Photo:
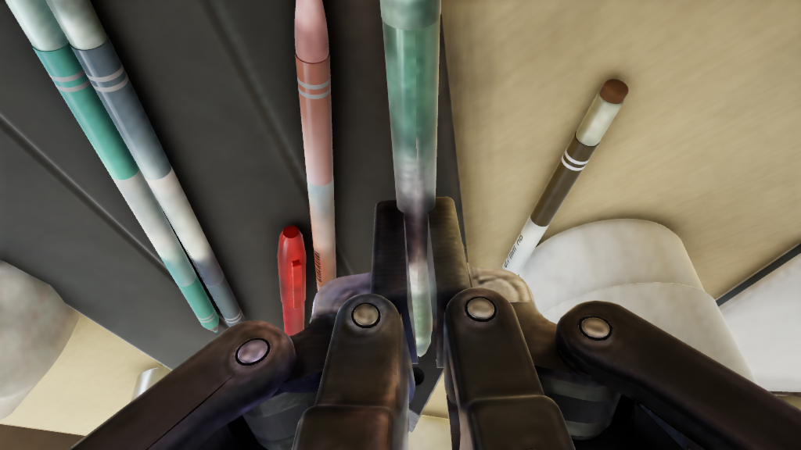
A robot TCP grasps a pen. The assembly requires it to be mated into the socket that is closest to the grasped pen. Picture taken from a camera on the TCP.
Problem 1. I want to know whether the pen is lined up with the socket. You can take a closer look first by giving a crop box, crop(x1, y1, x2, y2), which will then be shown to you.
crop(370, 310, 470, 410)
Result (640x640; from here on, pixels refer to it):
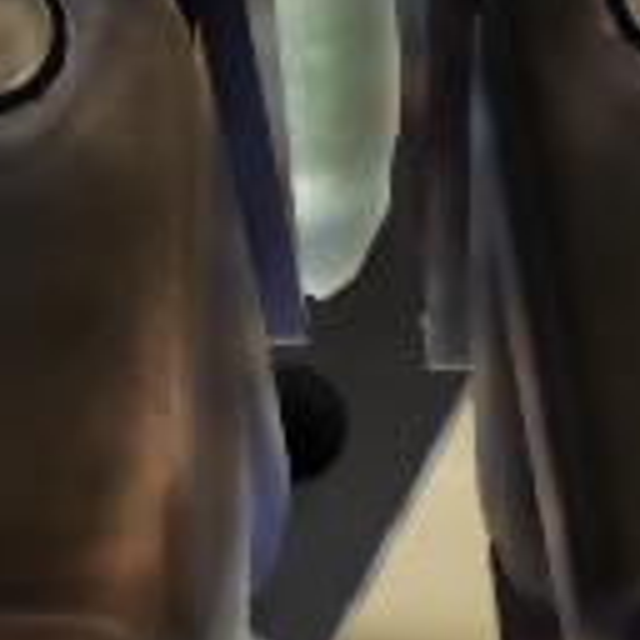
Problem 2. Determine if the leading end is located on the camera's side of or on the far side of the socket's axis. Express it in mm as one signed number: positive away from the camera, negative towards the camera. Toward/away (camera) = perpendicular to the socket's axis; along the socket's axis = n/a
2.6
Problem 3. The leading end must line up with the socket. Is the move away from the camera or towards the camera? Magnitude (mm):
Towards, 2.6 mm
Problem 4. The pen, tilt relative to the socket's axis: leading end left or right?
Right
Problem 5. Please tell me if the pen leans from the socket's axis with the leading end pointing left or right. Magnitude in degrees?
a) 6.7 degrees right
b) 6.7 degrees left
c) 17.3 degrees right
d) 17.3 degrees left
a
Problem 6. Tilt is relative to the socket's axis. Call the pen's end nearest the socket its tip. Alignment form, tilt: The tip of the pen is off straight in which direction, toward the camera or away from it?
The tip is off straight by 2.6° away from the camera.
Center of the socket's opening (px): (289, 421)
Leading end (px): (320, 287)
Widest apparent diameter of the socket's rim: 121 px
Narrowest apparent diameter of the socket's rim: 115 px
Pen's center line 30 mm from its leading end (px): (315, 90)
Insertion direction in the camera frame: [-0.08, 0.59, 0.80]
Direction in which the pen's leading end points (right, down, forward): [0.04, 0.59, 0.81]
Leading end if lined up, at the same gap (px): (318, 328)
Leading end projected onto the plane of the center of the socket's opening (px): (291, 382)
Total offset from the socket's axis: 2.7 mm
